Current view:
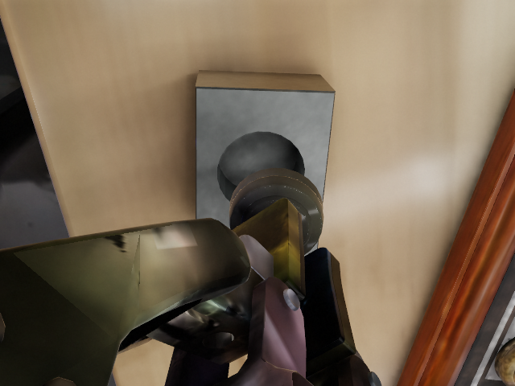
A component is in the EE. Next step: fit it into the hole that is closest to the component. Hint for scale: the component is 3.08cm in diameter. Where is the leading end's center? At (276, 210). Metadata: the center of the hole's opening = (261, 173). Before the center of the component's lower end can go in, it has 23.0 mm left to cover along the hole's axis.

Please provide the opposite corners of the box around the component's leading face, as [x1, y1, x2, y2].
[229, 167, 323, 249]
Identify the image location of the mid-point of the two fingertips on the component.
(283, 246)
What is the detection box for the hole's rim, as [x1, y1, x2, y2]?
[217, 131, 305, 212]
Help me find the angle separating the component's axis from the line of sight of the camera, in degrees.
30°
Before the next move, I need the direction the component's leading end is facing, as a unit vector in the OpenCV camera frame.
[0.03, -0.47, 0.88]
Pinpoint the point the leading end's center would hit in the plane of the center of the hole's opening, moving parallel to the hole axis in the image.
(270, 182)
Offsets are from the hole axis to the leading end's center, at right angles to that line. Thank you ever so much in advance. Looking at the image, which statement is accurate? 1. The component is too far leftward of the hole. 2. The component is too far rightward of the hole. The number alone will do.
2
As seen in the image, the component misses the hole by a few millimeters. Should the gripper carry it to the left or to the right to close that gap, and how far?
To the left, 3 mm
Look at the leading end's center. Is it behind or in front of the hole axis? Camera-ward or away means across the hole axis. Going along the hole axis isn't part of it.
behind
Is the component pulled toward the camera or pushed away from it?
pushed
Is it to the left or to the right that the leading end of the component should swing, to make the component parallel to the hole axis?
left
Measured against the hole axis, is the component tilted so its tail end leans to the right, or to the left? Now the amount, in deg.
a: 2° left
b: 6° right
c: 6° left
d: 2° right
c
